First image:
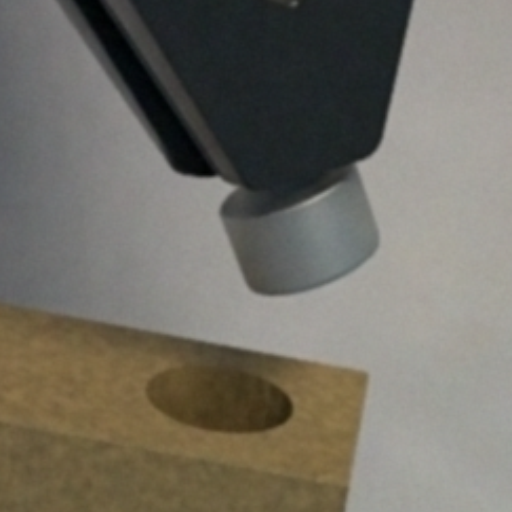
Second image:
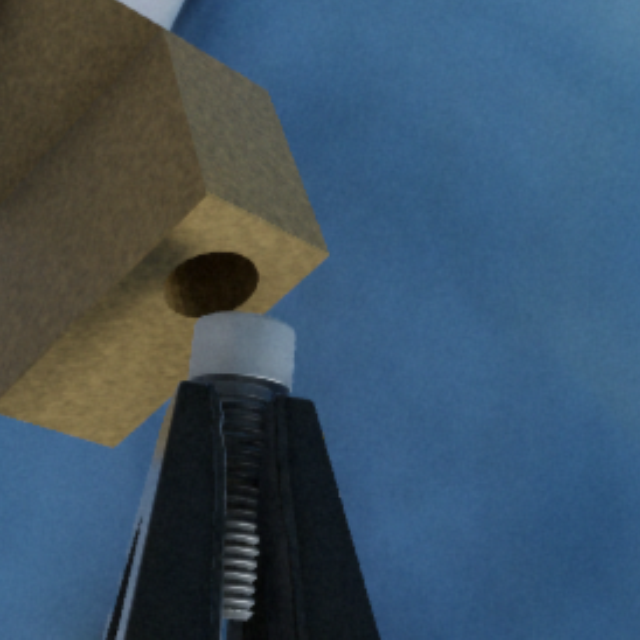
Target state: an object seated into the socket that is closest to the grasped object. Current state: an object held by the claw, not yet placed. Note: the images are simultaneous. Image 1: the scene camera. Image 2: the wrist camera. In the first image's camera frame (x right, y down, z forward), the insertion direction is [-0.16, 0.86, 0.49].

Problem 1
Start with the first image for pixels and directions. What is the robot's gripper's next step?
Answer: Swing the object's tail end 28 deg right, pivoting on its leading end. Move the object 6.7 mm left and 2.7 mm to the near side. Then push it straight in.
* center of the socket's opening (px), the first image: (219, 398)
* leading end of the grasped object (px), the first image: (315, 265)
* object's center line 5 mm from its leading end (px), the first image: (296, 215)
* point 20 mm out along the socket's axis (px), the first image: (249, 192)
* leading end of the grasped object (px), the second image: (245, 325)
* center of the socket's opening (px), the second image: (211, 285)
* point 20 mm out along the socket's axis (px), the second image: (240, 405)
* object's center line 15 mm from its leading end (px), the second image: (233, 447)
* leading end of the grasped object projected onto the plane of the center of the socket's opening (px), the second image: (225, 249)
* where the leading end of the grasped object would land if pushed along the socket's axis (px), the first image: (293, 397)

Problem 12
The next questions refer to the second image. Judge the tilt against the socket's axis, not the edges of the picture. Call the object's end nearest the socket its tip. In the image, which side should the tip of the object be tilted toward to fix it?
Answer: Left

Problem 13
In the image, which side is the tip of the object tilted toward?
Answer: Right
